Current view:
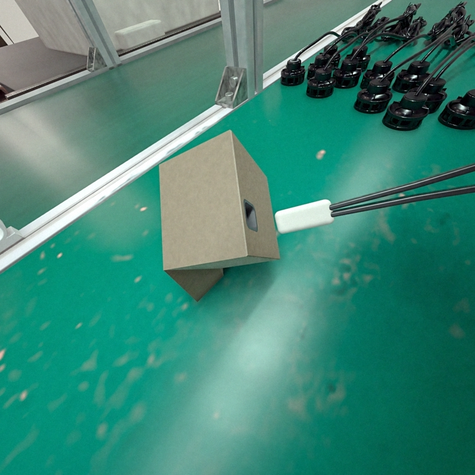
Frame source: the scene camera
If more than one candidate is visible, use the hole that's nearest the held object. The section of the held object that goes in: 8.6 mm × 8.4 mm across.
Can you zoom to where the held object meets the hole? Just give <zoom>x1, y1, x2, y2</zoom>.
<zoom>180, 150, 350, 320</zoom>
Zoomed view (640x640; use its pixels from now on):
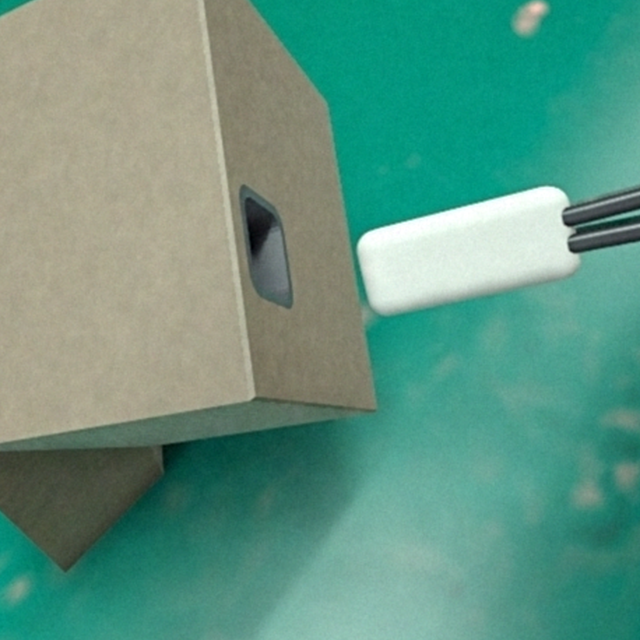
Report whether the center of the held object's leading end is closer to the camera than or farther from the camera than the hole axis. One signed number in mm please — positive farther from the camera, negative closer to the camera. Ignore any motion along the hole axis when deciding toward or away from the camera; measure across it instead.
-3.9
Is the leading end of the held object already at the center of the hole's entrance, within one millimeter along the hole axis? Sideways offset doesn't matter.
no
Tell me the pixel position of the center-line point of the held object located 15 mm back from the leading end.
[525, 238]
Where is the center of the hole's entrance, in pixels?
[267, 248]
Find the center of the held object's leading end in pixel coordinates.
[368, 274]
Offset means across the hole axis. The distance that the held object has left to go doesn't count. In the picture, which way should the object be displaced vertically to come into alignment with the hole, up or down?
Up
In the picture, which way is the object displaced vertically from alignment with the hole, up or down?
Down
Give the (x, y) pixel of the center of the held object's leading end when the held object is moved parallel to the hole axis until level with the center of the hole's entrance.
[267, 297]
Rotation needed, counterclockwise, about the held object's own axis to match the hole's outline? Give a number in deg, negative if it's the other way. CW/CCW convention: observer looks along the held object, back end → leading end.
-18
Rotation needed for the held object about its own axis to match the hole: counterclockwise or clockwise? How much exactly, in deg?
18° clockwise
